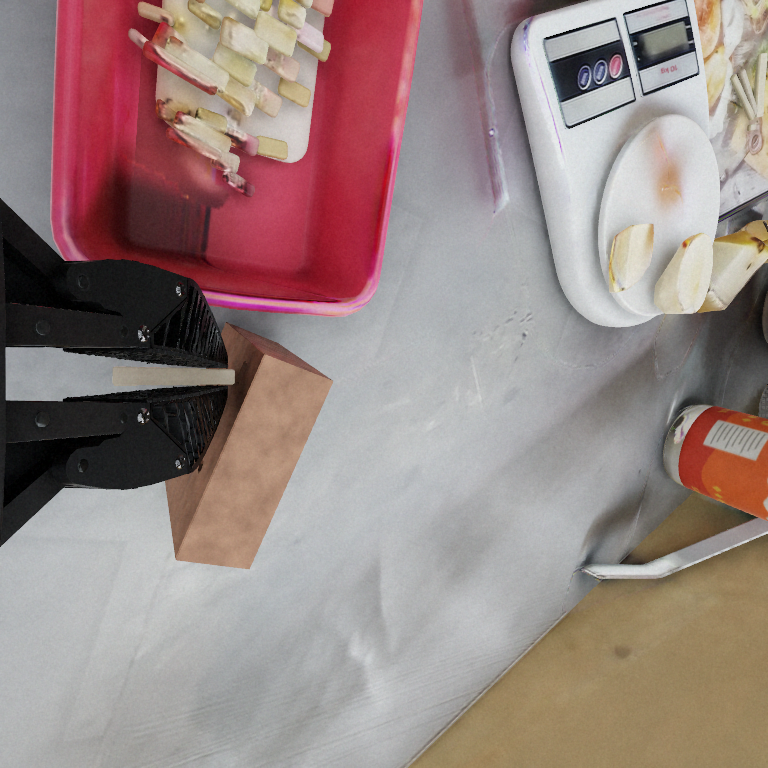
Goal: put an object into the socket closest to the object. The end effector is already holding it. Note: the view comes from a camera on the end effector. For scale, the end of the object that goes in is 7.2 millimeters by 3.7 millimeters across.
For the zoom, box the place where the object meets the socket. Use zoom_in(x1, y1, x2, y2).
zoom_in(140, 290, 270, 420)
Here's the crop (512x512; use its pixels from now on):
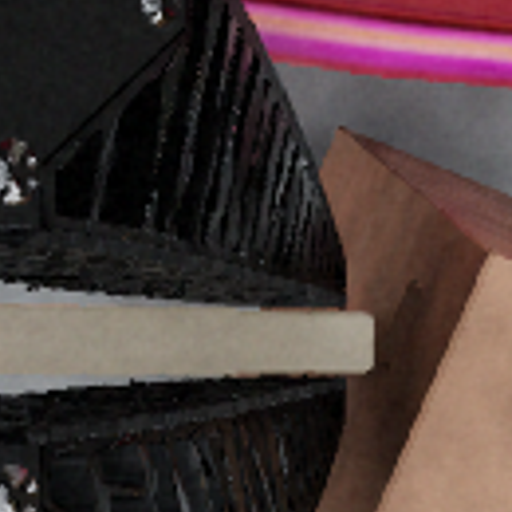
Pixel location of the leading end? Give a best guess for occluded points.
[370, 342]
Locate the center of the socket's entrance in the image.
[399, 323]
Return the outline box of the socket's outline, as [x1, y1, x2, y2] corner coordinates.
[378, 277, 422, 370]
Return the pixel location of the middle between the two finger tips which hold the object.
[307, 342]
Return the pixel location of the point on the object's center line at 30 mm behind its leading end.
[73, 340]
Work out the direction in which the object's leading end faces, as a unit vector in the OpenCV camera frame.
[0.84, 0.00, 0.55]
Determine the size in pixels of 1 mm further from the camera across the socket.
2.5
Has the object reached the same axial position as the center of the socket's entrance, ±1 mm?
Yes
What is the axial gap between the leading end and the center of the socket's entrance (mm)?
1 mm
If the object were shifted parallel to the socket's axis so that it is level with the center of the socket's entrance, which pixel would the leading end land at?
[377, 344]
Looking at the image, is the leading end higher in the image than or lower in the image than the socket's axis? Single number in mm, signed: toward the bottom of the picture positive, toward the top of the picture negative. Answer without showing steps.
3
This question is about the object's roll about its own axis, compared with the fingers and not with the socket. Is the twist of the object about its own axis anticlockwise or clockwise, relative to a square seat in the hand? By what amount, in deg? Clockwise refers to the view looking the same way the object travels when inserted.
Unclear from this view: somewhere between 11 degrees clockwise and 18 degrees anticlockwise. I'd look again from closer, or from another side.
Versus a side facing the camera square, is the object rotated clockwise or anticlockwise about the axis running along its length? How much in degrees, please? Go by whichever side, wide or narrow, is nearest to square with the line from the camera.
Hard to tell from this view: probably between 27 degrees clockwise and 2 degrees anticlockwise. A closer look or another angle would help.
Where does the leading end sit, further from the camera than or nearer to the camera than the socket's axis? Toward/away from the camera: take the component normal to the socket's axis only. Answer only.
Further
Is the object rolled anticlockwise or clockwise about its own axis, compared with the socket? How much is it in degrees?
Unclear from this view: somewhere between 3 degrees clockwise and 25 degrees anticlockwise. I'd look again from closer, or from another side.
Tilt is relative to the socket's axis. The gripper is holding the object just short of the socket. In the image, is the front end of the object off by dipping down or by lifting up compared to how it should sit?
up
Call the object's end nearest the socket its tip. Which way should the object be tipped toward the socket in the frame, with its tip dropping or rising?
dropping
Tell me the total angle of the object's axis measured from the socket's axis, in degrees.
19 degrees
